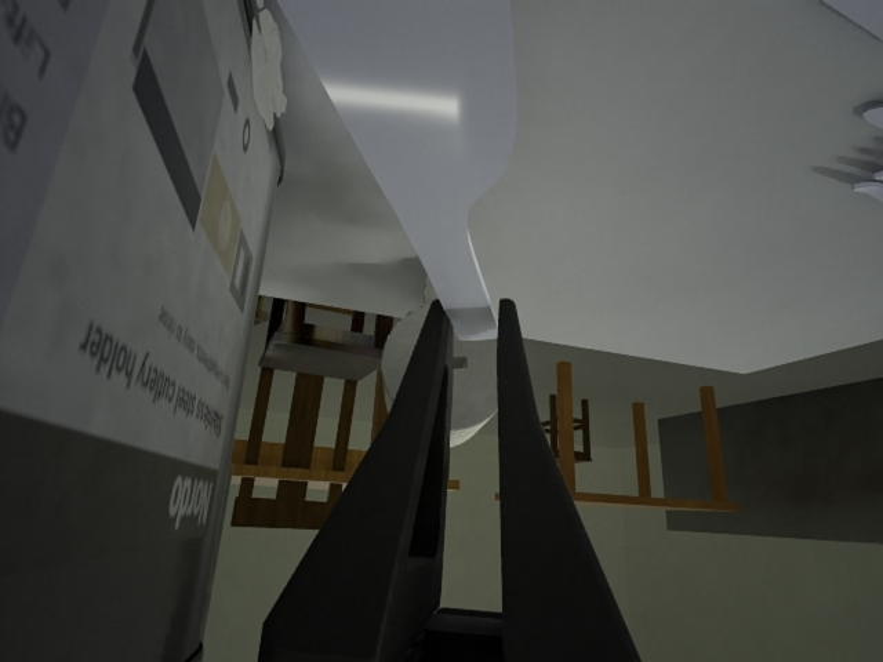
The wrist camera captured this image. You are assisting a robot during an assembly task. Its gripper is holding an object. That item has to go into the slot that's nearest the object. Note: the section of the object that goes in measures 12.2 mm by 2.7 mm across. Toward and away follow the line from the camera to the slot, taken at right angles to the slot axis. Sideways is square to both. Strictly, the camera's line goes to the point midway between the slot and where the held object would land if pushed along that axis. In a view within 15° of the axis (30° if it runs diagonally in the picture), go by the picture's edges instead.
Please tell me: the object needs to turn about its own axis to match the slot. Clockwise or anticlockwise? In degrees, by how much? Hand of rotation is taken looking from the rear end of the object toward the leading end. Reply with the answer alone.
anticlockwise, 1 deg

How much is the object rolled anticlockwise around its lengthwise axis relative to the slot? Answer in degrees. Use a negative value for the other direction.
-1

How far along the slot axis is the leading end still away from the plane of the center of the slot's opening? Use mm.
41.4 mm

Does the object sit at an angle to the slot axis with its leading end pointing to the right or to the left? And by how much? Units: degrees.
right, 9 deg

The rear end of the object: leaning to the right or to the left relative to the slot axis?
left

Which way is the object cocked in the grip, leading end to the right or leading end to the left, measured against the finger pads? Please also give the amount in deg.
left, 1 deg

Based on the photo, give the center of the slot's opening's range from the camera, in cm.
19.7 cm

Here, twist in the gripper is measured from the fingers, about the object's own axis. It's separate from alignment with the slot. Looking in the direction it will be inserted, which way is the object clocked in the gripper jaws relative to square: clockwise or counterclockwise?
Counterclockwise

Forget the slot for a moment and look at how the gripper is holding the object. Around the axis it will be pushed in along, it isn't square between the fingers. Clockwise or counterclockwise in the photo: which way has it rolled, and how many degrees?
counterclockwise, 5 degrees

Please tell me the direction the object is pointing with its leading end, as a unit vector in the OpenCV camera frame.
[0.13, 0.23, 0.96]

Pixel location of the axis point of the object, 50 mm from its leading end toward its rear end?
x=464, y=283

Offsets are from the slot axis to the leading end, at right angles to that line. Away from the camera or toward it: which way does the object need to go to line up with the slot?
away

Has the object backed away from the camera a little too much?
No

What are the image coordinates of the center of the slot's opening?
x=448, y=363

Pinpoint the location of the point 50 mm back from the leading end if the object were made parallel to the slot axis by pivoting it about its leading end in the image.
x=514, y=263

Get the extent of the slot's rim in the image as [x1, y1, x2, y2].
[429, 356, 467, 369]

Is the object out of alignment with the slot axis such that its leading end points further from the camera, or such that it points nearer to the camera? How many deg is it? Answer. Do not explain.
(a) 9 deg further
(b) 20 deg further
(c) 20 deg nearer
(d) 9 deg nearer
a

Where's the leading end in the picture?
x=479, y=337

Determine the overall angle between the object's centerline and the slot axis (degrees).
13 deg
